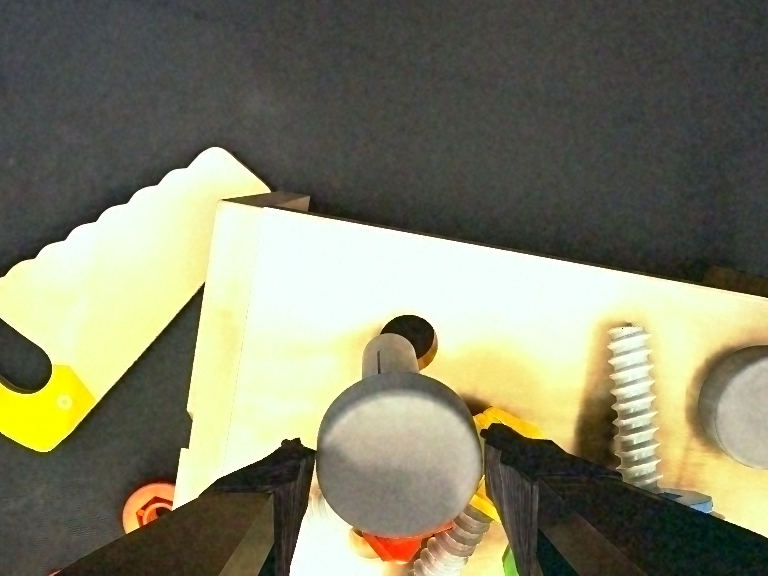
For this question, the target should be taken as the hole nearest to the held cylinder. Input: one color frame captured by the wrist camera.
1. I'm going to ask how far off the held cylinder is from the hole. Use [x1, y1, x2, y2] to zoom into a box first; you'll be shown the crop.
[300, 270, 480, 450]
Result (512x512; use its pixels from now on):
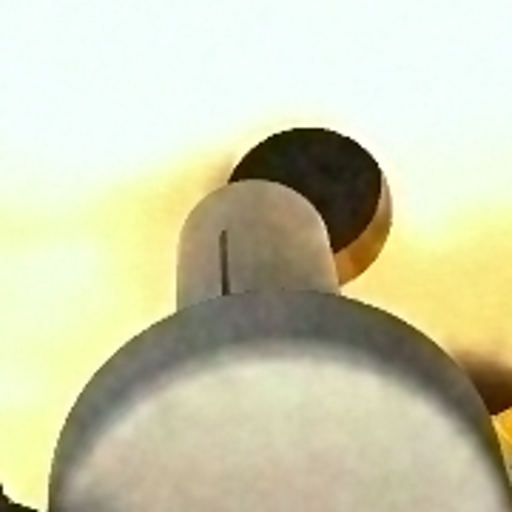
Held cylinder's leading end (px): (253, 249)
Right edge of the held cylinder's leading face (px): (329, 248)
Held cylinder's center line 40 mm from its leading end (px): (273, 461)
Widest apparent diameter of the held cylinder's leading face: 152 px
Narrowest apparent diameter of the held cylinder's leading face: 140 px
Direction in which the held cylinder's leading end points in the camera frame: [-0.03, -0.30, 0.95]
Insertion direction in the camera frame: [-0.02, -0.16, 0.99]
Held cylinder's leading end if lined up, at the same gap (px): (311, 226)
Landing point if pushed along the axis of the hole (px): (251, 233)
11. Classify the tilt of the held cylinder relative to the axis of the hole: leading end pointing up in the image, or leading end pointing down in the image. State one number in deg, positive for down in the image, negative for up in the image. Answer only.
-8
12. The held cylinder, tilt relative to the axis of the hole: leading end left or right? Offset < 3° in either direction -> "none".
none
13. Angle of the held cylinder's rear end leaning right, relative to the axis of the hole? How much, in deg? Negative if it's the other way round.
0
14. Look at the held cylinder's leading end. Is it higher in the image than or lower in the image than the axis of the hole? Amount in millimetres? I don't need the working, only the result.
Lower, 2.2 mm
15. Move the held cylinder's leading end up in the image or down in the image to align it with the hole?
Up
